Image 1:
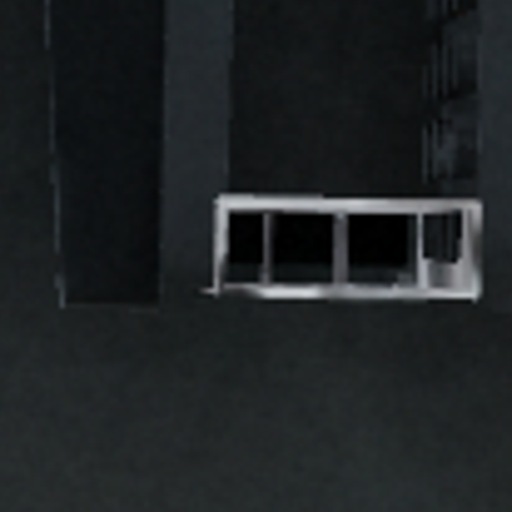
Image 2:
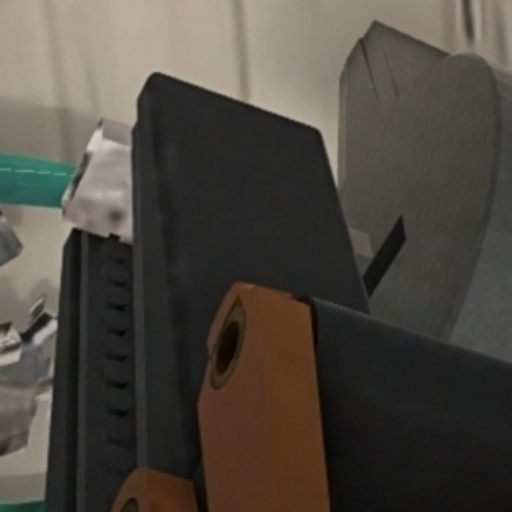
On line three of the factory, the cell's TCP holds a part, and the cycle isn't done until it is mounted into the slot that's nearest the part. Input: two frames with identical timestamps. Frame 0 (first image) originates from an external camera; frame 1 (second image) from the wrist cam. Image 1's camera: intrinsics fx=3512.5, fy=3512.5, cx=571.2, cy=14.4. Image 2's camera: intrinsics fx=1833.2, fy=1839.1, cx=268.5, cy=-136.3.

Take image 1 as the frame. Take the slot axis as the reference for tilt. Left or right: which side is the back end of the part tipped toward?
Right
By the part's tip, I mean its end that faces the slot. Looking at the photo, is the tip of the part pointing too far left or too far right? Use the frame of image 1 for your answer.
It's pointing too far left.
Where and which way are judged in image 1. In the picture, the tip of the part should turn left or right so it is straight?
right
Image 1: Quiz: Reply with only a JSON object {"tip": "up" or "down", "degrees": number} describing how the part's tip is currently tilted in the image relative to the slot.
{"tip": "down", "degrees": 5}
